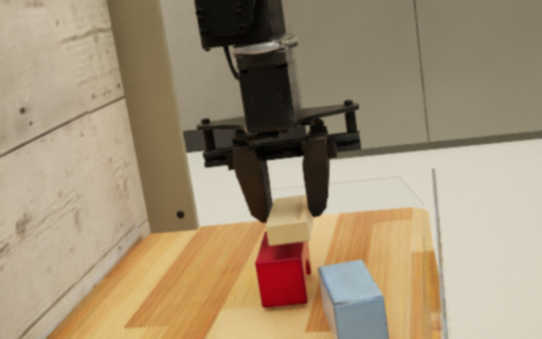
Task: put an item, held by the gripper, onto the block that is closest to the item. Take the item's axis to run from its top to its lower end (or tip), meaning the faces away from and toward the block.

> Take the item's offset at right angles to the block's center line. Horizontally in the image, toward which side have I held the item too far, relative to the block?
The right.

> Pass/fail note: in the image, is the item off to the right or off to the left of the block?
Off to the right

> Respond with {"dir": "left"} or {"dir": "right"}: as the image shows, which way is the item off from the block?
{"dir": "right"}

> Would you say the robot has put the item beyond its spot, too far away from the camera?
No
